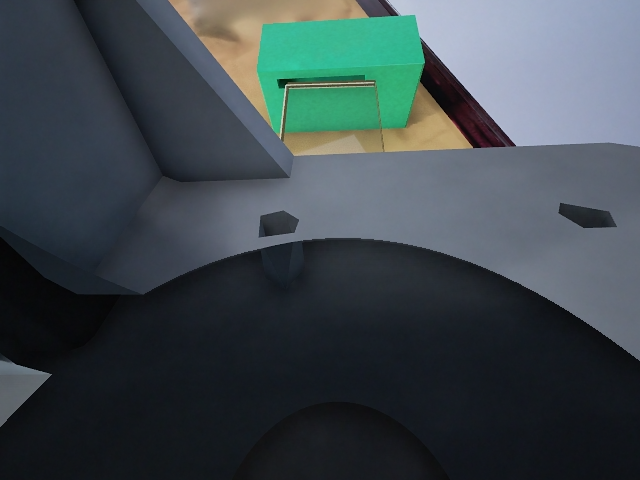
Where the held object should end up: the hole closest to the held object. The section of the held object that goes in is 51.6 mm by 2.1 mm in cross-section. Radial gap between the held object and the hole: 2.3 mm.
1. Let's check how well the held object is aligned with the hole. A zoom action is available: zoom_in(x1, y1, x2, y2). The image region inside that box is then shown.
zoom_in(230, 0, 430, 200)
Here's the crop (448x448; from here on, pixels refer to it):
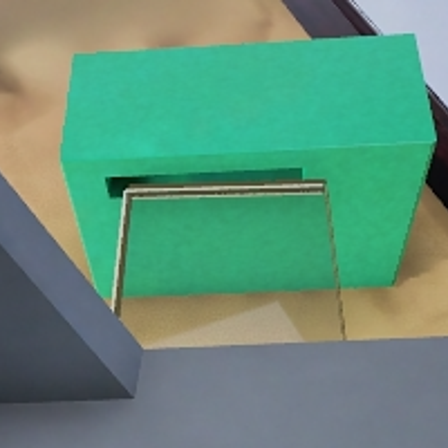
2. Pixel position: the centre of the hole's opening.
x=205, y=183
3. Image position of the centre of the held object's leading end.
x=225, y=184
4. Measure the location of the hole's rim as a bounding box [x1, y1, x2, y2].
[104, 167, 306, 198]
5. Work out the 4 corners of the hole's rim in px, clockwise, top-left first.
x=104, y=177, x=306, y=167, x=303, y=189, x=109, y=198
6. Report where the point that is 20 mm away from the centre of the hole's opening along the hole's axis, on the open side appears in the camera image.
x=205, y=235
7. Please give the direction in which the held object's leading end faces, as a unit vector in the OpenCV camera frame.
[0.01, -0.90, 0.43]
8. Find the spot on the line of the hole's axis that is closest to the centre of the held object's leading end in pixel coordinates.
x=205, y=227
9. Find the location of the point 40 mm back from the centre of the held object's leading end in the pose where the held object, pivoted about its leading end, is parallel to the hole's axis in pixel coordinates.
x=227, y=306
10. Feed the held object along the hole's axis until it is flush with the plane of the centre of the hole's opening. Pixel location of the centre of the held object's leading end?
x=225, y=139
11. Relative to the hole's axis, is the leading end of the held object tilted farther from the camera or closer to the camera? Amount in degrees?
farther, 3°
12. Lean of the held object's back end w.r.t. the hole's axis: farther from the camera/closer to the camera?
closer
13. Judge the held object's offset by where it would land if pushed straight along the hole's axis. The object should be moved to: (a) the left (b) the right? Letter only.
a
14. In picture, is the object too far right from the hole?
Yes
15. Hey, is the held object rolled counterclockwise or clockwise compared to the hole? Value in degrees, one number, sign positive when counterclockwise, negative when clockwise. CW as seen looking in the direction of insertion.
0
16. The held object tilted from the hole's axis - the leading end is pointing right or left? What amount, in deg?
right, 1°
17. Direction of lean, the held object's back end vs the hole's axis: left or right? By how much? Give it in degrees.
left, 1°
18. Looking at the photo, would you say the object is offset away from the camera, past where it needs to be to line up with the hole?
No
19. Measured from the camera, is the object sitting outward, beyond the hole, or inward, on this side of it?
Inward
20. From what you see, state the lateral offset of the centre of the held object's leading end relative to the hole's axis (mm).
14.1 mm
